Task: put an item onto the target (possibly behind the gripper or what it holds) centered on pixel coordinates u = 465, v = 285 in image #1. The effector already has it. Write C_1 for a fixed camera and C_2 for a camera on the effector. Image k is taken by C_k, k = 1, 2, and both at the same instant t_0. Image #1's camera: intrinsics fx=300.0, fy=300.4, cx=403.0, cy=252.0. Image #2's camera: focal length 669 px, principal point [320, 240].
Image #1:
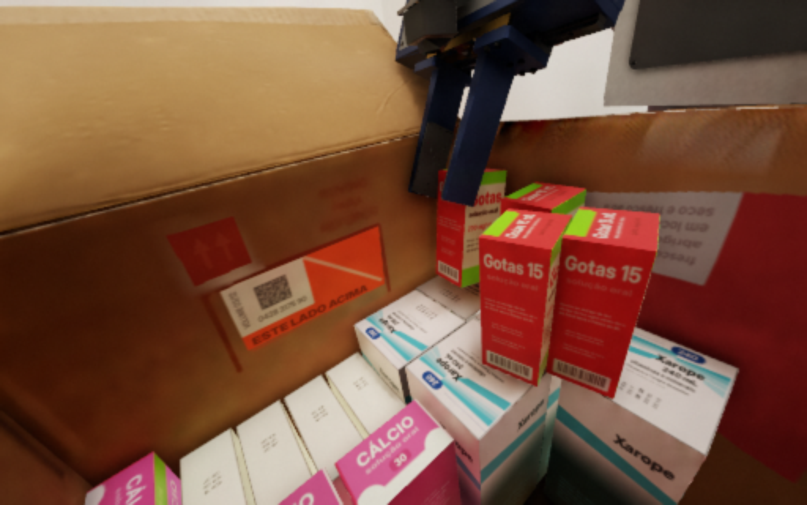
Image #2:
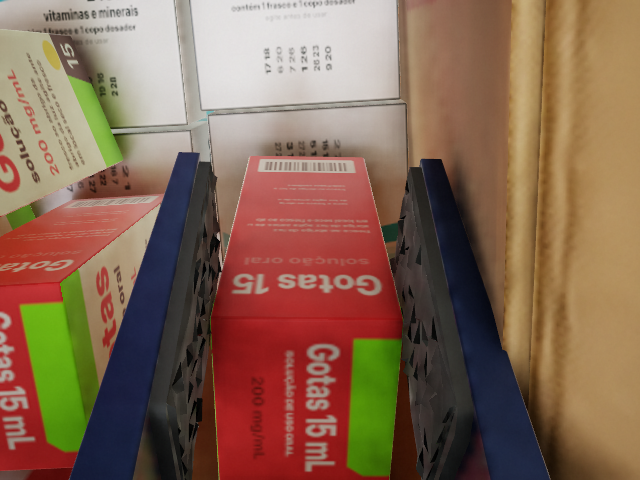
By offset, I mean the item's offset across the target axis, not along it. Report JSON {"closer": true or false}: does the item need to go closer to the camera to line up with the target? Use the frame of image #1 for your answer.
{"closer": false}
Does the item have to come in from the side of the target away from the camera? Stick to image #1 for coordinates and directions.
No
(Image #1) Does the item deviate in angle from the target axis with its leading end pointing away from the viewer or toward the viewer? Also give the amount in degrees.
toward, 9.1°
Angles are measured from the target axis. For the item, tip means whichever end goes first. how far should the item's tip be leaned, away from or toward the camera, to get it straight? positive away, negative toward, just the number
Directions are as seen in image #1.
+9.1°
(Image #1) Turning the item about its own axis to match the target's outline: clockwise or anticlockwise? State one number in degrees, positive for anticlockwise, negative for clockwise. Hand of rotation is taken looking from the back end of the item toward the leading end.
+4.8
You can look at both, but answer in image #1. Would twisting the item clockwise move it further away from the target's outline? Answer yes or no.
Yes
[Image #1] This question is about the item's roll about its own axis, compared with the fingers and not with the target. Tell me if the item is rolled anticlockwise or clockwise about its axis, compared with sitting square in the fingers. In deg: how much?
anticlockwise, 0.9°
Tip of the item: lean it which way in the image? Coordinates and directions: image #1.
Right
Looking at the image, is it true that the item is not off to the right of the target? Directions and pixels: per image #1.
No
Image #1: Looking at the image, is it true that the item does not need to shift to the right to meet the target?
Yes
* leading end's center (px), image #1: [465, 275]
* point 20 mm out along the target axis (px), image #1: [464, 266]
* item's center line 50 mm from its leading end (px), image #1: [469, 218]
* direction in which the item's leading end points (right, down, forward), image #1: [0.01, 0.94, 0.35]
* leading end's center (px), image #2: [305, 218]
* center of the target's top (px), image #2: [312, 211]
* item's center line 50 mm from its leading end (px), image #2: [305, 304]
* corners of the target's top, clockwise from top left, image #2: [205, 113], [407, 101], [412, 303], [225, 311]
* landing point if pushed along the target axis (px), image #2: [307, 210]
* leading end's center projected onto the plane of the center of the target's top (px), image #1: [466, 286]
